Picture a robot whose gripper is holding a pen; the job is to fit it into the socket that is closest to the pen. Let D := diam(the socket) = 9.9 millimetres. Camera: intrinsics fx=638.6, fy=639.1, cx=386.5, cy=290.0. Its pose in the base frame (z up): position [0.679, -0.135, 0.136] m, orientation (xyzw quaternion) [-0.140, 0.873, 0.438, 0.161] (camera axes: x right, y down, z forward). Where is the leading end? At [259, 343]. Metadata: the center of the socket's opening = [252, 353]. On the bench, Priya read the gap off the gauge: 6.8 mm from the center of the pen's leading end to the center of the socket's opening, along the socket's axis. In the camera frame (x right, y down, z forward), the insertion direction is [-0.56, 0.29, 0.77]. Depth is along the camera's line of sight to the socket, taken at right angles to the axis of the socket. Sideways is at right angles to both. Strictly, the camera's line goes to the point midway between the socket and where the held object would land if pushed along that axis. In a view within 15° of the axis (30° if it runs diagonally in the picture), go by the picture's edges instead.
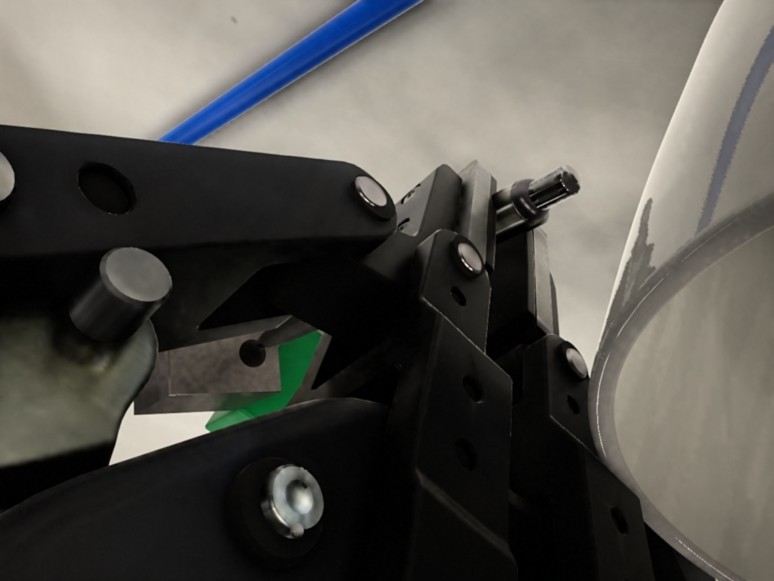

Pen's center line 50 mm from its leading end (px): [332, 305]
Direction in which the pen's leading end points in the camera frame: [-0.56, 0.28, 0.78]
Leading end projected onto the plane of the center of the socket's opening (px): [251, 348]

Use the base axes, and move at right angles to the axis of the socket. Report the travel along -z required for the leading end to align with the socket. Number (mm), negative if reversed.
-1.3

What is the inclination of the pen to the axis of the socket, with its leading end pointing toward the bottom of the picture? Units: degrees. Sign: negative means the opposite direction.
-1

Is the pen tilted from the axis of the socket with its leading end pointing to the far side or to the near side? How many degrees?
Far side, 1 degree

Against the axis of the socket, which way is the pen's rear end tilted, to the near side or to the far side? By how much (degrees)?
Near side, 1 degree

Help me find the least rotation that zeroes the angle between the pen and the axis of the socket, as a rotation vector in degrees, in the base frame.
[1, 0, 0]

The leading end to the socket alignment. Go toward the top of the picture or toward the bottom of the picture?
Down

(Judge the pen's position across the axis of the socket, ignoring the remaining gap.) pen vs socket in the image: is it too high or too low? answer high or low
high

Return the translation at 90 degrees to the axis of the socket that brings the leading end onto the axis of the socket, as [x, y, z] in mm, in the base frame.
[-1.1, 0.7, 1.3]
